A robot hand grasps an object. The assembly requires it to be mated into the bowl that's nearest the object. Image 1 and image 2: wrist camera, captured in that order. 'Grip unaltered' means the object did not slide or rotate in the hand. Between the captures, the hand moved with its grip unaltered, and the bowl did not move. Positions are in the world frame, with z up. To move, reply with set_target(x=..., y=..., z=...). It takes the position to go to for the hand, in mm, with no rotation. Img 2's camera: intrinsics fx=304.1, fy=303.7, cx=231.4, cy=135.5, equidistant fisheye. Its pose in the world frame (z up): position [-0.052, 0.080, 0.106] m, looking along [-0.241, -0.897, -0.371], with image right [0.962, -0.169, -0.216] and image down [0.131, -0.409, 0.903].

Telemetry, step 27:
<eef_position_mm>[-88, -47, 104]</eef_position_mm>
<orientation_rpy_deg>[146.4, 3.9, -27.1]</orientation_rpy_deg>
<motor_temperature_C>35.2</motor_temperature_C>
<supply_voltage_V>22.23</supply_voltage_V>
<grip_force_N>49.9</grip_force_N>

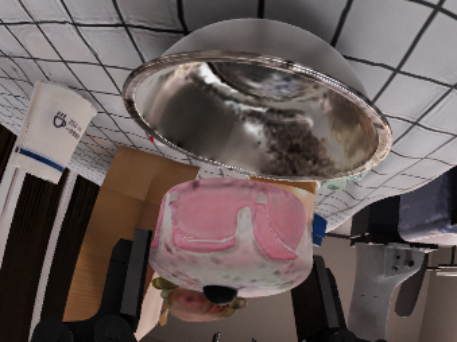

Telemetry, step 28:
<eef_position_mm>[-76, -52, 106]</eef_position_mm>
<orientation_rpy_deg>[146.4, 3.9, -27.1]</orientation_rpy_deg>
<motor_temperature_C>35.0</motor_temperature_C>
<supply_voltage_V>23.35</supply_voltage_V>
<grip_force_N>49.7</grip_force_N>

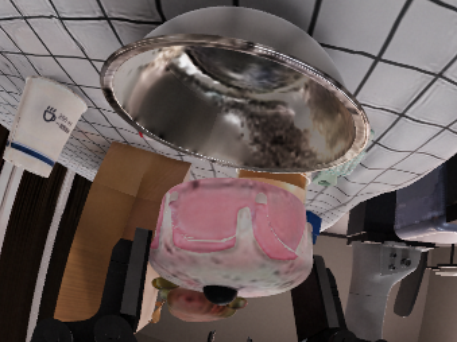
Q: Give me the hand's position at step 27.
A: [-88, -47, 104]

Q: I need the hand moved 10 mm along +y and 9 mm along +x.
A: set_target(x=-67, y=-42, z=106)
